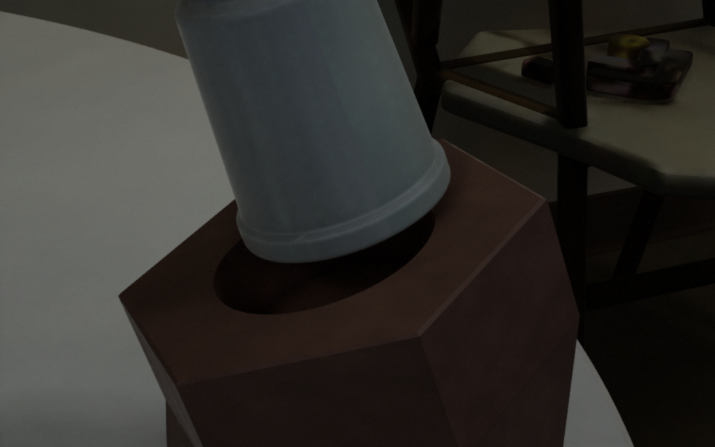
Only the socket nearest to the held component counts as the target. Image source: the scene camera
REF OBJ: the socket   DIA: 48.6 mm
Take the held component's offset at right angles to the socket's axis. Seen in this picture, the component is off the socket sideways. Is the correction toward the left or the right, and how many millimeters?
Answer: Toward the left, 7.7 mm

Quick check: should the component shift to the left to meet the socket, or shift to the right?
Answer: It should shift to the left.

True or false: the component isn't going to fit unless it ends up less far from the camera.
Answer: True

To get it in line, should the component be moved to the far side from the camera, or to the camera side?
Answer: To the camera side, 7.4 mm.

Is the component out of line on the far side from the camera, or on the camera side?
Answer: On the far side from the camera, 7.4 mm.
